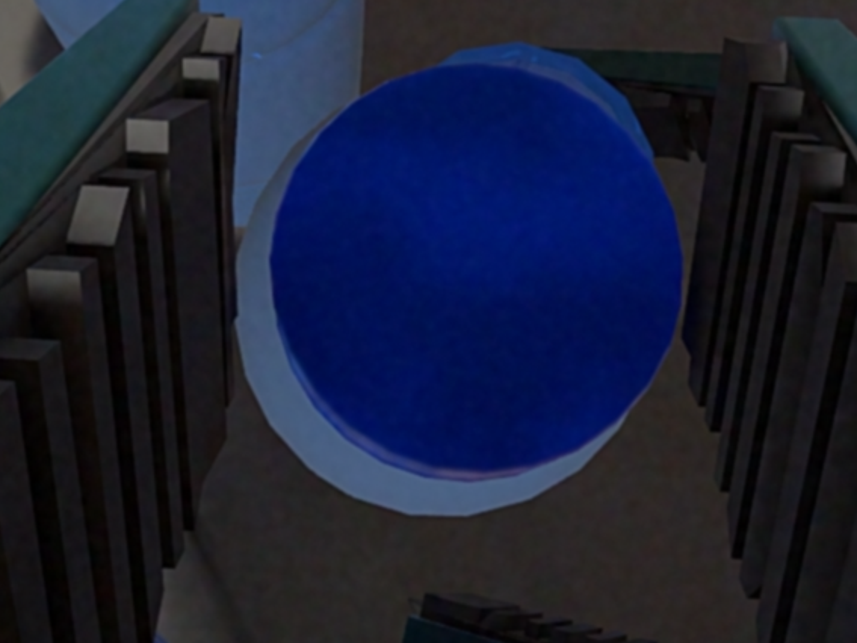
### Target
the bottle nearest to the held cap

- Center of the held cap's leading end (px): [463, 286]
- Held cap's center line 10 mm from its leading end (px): [475, 262]
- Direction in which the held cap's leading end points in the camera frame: [-0.05, 0.29, 0.96]
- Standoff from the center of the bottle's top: 5.5 mm
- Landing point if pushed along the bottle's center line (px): [456, 298]
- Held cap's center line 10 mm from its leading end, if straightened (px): [478, 262]
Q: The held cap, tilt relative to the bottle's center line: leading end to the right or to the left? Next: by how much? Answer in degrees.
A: 1° right
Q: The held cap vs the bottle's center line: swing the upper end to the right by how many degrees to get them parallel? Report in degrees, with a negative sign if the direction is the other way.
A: 1
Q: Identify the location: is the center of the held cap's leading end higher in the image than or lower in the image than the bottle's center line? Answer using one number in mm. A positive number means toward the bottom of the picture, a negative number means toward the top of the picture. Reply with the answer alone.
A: 10.7
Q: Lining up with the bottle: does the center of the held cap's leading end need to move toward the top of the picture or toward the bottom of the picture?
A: Up
